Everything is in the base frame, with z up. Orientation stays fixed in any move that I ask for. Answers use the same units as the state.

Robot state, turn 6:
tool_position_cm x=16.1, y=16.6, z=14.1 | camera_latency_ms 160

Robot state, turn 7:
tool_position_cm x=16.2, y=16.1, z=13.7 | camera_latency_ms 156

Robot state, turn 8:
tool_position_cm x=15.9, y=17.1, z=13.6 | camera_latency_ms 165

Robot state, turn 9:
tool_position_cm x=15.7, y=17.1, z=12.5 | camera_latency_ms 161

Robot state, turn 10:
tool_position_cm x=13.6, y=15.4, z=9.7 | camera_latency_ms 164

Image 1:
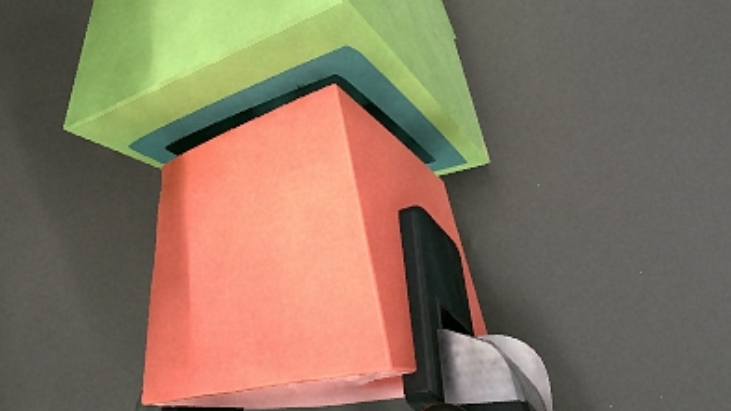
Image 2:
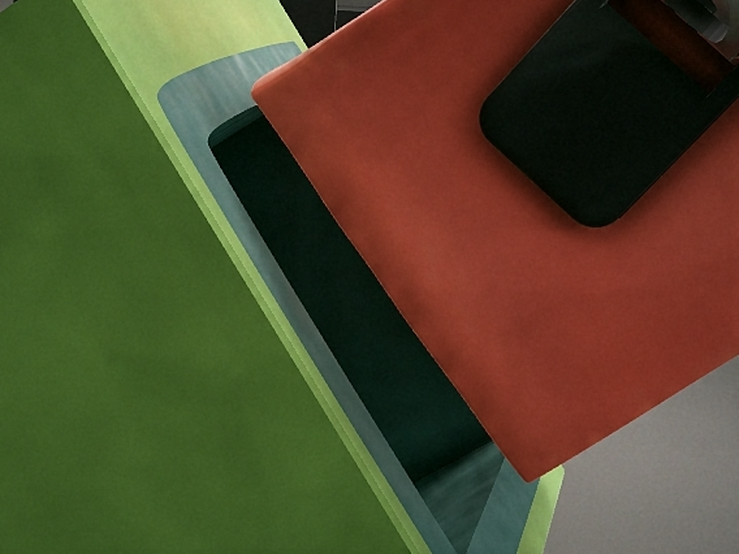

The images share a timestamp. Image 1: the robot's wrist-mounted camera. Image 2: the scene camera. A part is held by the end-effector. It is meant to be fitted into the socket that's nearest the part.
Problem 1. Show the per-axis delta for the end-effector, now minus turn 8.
x=-2.3, y=-1.7, z=-3.9
